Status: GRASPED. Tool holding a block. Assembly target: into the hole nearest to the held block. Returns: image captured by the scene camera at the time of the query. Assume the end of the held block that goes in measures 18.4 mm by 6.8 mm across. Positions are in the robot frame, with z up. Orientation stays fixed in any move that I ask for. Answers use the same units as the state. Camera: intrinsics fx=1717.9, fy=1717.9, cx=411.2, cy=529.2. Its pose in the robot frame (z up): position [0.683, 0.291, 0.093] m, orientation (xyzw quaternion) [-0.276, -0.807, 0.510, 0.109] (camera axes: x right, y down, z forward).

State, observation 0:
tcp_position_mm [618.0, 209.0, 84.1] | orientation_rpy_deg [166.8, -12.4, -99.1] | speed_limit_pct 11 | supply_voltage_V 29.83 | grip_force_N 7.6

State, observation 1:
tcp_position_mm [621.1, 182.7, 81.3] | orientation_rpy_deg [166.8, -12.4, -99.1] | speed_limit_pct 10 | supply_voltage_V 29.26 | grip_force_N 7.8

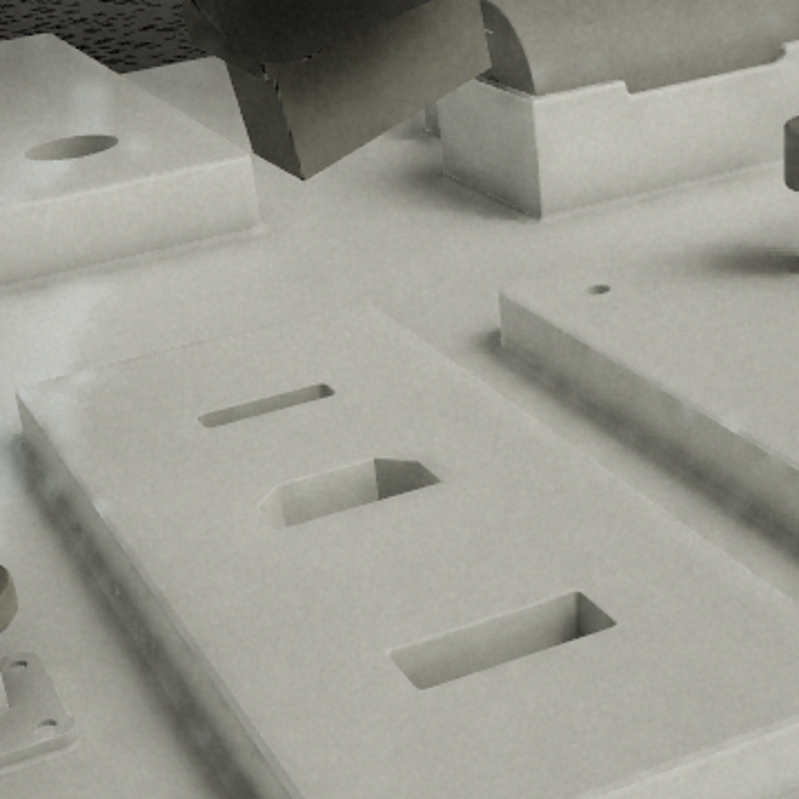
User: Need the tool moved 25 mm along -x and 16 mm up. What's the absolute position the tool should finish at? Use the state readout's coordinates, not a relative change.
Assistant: [596.1, 182.7, 97.3]
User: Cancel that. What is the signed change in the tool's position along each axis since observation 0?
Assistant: [3.1, -26.3, -2.8]
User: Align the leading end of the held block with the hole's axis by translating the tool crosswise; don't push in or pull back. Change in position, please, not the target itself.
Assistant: [-5.1, 2.9, 0.0]
